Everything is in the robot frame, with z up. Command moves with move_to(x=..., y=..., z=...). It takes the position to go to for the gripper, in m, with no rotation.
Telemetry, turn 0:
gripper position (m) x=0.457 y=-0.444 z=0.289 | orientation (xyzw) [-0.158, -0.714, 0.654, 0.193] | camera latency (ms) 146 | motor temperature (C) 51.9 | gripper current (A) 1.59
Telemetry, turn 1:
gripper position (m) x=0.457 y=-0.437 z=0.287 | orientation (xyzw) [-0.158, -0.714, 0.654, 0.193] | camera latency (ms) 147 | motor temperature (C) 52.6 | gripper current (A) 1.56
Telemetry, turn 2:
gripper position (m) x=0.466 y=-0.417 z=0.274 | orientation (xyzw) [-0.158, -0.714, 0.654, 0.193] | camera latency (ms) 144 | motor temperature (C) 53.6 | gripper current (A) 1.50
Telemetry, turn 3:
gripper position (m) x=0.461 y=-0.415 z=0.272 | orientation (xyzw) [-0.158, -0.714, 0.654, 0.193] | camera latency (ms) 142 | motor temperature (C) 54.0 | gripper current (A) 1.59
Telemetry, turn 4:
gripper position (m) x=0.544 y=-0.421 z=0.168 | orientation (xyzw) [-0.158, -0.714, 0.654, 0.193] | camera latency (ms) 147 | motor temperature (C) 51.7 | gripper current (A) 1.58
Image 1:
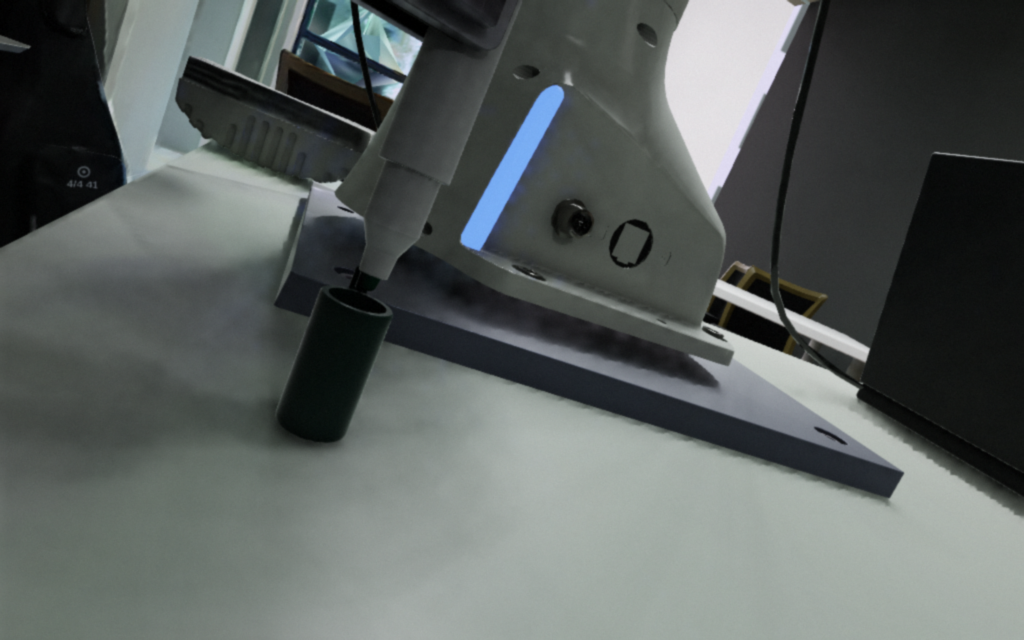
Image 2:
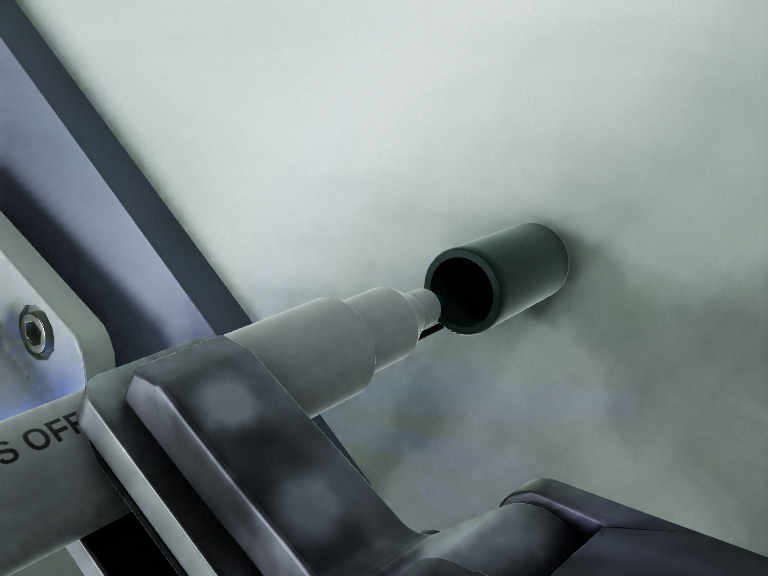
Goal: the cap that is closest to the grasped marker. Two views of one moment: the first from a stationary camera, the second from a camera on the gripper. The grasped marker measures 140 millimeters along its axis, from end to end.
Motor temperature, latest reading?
51.7 C

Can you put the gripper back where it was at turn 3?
move_to(x=0.461, y=-0.415, z=0.272)

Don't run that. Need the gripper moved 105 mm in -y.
move_to(x=0.544, y=-0.526, z=0.168)
